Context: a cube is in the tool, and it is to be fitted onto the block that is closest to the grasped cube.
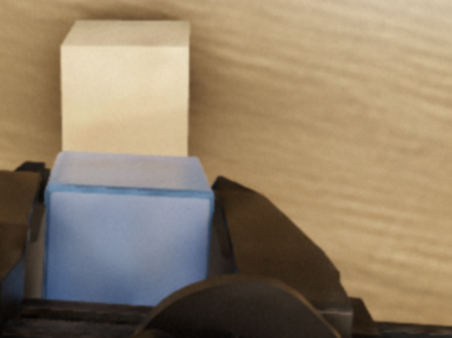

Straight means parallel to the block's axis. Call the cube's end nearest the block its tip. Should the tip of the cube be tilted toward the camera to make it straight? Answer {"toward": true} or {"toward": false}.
{"toward": true}
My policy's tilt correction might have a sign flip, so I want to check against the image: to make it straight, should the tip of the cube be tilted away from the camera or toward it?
The tip should be tilted toward the camera.
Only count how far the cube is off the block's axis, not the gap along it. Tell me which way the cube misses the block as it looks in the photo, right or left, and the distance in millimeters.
Right, 2.0 millimeters
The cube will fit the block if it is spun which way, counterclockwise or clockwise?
counterclockwise
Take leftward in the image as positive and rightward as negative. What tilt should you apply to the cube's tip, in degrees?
-2.8°
